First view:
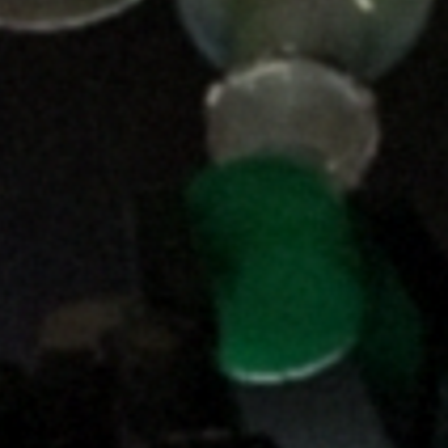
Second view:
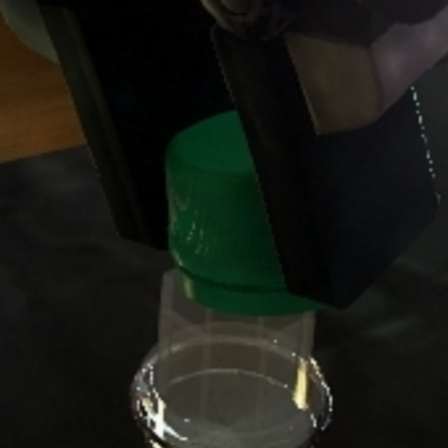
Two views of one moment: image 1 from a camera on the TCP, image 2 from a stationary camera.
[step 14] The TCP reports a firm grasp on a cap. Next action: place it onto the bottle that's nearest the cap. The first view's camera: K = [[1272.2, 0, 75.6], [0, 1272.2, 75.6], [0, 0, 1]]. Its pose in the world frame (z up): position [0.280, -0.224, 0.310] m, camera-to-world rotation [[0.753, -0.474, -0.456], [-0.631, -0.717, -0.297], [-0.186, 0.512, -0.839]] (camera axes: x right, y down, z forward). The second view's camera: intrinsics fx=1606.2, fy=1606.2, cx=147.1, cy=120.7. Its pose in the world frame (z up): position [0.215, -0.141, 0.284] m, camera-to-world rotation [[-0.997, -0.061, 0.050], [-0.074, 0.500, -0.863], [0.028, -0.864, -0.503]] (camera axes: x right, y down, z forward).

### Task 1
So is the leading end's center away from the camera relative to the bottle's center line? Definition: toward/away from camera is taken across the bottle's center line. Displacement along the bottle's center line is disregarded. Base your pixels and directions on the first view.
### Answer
Yes
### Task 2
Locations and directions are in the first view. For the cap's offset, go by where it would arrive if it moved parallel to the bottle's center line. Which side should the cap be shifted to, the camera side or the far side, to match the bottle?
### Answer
The camera side, 2.8 mm.
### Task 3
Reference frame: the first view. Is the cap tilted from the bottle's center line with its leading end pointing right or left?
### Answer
Left
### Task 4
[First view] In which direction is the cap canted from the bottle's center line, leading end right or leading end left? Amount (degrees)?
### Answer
Left, 12.1°
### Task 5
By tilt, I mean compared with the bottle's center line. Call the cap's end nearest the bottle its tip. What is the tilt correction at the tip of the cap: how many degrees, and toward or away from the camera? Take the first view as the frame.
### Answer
2.2° away from the camera
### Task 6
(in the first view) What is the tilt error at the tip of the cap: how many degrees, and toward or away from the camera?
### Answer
2.2° toward the camera
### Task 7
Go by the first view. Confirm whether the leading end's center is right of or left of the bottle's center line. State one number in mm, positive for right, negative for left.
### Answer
-3.7
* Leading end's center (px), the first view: (255, 224)
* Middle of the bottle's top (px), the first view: (284, 192)
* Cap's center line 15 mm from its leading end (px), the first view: (271, 298)
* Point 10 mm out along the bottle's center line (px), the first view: (281, 235)
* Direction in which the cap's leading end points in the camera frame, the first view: [-0.02, -0.55, 0.83]
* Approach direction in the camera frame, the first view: [0.19, -0.51, 0.84]
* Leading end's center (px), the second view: (275, 271)
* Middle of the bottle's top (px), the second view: (237, 296)
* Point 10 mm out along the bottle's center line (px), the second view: (242, 231)
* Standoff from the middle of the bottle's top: 4.4 mm
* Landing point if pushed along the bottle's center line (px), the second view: (273, 300)
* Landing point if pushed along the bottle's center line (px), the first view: (257, 205)
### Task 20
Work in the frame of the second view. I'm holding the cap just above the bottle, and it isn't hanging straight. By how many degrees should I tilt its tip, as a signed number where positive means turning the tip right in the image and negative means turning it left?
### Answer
-8.2°
